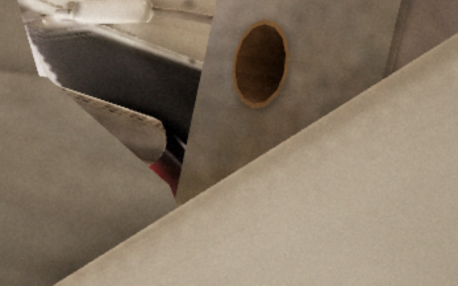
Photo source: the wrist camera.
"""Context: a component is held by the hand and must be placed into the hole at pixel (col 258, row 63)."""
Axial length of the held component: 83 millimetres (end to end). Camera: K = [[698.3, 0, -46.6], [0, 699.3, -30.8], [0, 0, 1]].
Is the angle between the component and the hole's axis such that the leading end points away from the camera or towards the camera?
Away

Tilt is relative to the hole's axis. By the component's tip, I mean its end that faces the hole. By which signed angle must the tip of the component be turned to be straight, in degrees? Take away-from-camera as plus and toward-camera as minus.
-9.7°

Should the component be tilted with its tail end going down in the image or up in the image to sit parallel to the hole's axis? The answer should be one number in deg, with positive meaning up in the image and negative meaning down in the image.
-9.4

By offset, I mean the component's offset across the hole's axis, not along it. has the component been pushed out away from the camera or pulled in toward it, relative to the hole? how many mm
pushed out away from the camera, 3.9 mm

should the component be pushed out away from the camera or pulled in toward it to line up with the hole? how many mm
pulled in toward the camera, 3.9 mm
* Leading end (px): (154, 143)
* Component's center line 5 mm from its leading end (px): (128, 135)
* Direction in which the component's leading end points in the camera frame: [0.90, 0.33, 0.30]
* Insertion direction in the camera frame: [0.98, 0.15, 0.16]

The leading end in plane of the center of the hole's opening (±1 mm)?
No
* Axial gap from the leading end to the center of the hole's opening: 14.3 mm
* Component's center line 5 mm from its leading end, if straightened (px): (124, 140)
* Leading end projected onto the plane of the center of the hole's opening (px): (238, 153)
